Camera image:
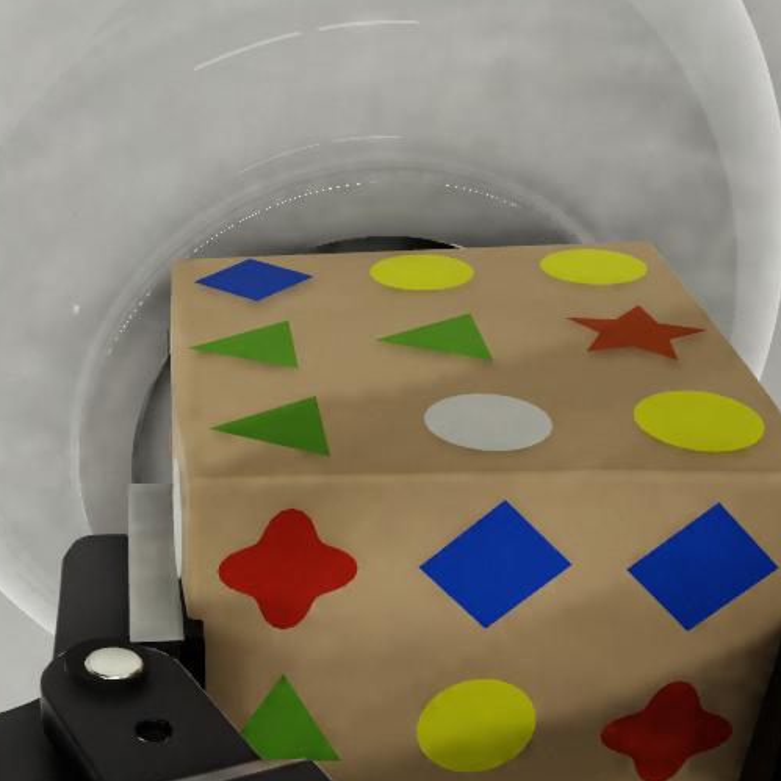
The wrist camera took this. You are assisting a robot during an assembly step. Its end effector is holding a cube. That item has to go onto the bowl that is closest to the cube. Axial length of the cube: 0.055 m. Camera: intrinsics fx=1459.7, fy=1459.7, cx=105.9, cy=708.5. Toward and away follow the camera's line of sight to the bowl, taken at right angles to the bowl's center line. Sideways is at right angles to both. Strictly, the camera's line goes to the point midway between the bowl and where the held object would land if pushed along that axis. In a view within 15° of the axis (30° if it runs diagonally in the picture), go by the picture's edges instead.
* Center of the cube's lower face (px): (389, 460)
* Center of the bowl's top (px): (363, 466)
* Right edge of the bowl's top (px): (651, 366)
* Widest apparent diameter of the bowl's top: 585 px
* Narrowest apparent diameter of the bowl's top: 502 px
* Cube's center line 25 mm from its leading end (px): (423, 564)
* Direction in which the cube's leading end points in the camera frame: [0.01, -0.60, 0.80]
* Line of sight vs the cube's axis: 29 deg
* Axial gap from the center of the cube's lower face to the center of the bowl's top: 7 mm
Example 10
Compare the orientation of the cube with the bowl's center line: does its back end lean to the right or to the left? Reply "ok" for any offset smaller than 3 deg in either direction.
ok
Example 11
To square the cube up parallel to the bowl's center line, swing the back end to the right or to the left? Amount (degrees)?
1 deg right
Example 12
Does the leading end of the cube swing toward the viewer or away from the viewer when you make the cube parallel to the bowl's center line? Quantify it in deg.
1 deg toward
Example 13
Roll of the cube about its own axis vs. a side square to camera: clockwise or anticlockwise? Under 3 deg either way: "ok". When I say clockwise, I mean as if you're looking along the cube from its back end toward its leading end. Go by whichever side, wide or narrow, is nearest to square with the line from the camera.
Clockwise
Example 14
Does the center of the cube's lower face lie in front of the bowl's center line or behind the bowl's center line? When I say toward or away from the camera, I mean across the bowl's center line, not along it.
In front
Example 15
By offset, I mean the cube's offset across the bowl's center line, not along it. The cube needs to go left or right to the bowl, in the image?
Left
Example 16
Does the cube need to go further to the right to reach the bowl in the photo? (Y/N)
N
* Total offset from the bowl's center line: 5 mm
